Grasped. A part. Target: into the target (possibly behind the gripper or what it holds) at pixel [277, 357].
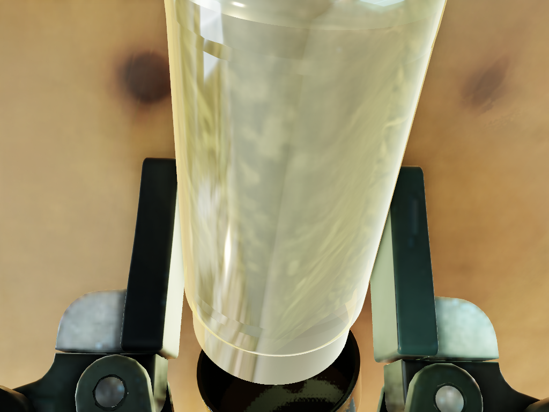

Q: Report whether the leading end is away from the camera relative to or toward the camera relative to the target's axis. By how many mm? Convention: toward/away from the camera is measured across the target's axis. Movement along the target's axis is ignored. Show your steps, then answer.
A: Leading end at (271, 314), target at (277, 357)
Gap along the axis ≈ 14.0 mm
Pushed straight in, it lands at (278, 350)
Its miss has a component of 7.3 px away from the camera
Scale that way ≈ 2.97 px/mm
Offset = 7.3 / 2.97 = 2.5 mm
Answer: 2.5 mm away
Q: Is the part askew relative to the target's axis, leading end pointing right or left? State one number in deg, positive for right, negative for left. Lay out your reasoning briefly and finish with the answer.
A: Leading end at (271, 314)
50 mm back along its center line: (287, 152)
If it were straight, that would be at (239, 141)
The difference has a component of 44.0 px right
At about 5.06 px/mm, that's 44.0 / 5.06 = 8.7 mm
Its tail end leans asin(8.7 / 50) = 10° that way, so its leading end points left
Answer: -10
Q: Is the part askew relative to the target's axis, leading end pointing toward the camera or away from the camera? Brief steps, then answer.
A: If it were straight, the part would be seen about 44° from end-on
It's seen about 38° from end-on
Its tail end leans 44 - 38 = 6° toward the camera, so its leading end points away from the camera
Answer: Away
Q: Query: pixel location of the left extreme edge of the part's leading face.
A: (193, 320)
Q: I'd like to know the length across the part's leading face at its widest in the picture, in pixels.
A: 156
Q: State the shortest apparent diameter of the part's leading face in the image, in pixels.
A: 126
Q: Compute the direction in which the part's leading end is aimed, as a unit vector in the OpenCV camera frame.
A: [-0.07, 0.76, 0.64]
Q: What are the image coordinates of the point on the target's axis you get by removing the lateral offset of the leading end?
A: (270, 321)
